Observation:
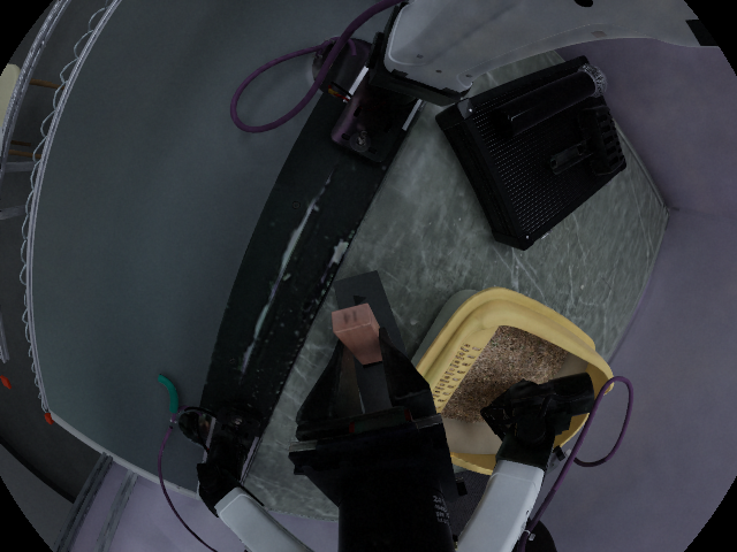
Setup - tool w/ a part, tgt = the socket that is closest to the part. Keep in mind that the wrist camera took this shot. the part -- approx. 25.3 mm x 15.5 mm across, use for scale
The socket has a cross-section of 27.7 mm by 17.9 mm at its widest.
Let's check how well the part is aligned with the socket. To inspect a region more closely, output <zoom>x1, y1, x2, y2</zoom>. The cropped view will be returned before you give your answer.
<zoom>300, 250, 440, 390</zoom>
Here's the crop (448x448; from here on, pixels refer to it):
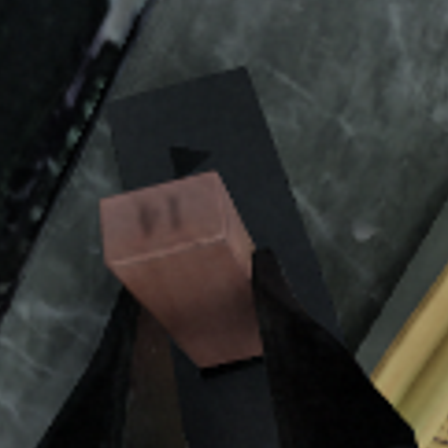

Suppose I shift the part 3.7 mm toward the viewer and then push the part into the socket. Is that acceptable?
No. That move goes the wrong way. Tilt the part's back end 8° to the right and 4° away from the viewer, pivoting on its leading end. Roll it 6° anticlockwise, as seen from its back end. Shift the part 3.7 mm away from the viewer. Then push it straight in.

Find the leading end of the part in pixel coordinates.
[239, 333]

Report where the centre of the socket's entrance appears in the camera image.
[239, 340]

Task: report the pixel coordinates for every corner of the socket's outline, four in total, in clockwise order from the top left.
[184, 325], [277, 299], [295, 354], [199, 381]

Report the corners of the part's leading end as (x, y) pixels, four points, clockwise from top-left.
[190, 317], [280, 296], [291, 349], [198, 370]

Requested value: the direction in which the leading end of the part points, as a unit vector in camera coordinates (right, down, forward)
[0.22, 0.54, 0.81]

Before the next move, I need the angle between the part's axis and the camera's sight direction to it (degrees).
21°

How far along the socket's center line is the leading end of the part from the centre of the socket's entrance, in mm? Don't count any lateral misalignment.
Can't tell exactly from this far: roughly 0 to 25 mm. A closer look would help.

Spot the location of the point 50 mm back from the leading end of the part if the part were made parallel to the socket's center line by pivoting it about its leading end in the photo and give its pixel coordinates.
[220, 243]

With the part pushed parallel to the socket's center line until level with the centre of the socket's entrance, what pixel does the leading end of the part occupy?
[243, 351]
